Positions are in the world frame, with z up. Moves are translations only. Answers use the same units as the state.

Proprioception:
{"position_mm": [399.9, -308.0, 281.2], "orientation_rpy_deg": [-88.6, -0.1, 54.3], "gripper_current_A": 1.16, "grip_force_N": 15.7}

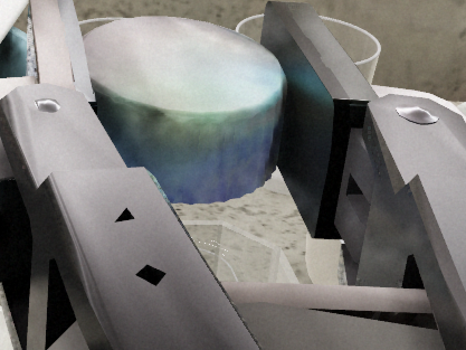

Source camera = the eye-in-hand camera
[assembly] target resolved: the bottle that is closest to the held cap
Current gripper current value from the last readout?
1.16 A

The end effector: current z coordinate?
281.2

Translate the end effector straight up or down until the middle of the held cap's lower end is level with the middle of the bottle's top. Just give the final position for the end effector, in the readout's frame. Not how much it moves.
[399.9, -308.0, 262.6]
